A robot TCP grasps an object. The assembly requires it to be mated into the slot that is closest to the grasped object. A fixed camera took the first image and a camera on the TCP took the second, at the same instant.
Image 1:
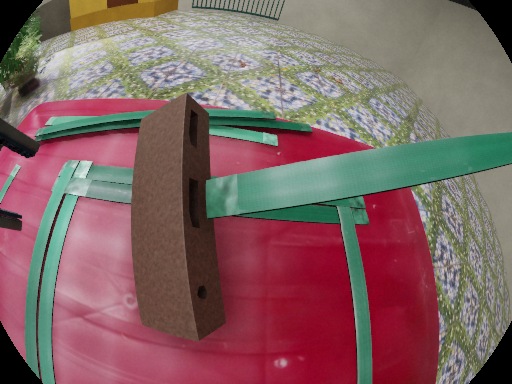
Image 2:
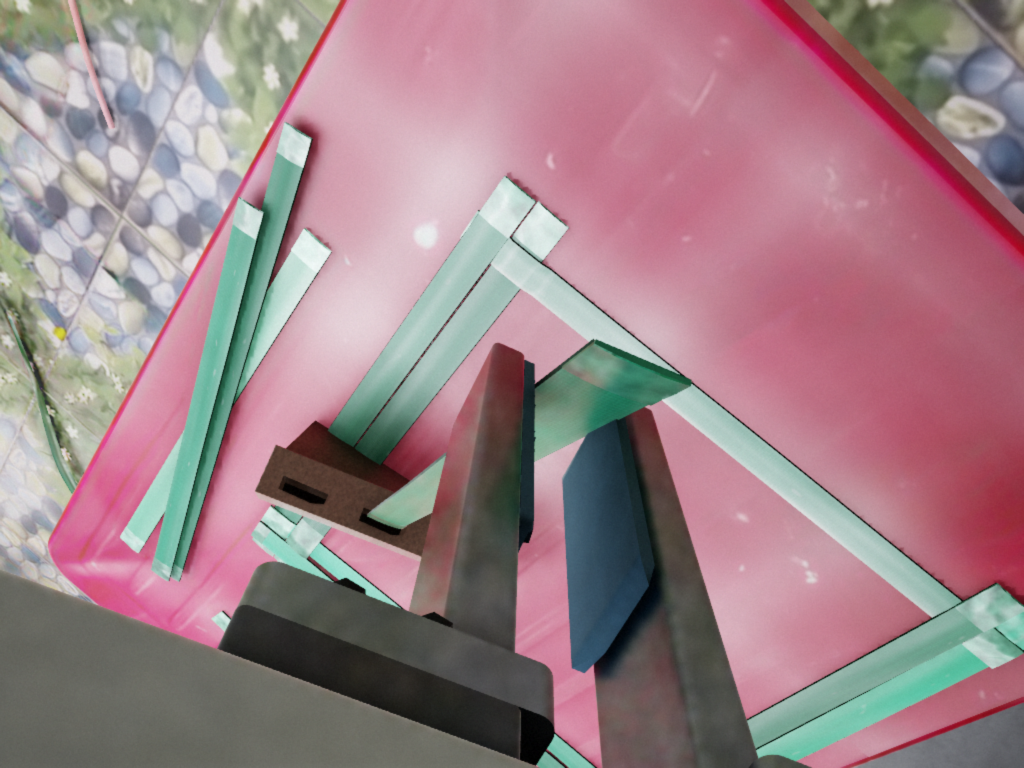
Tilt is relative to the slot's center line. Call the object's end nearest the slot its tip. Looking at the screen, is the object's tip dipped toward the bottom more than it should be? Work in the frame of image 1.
No
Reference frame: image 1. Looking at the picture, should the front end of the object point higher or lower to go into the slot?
lower
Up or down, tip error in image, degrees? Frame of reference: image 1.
Up 2.8°
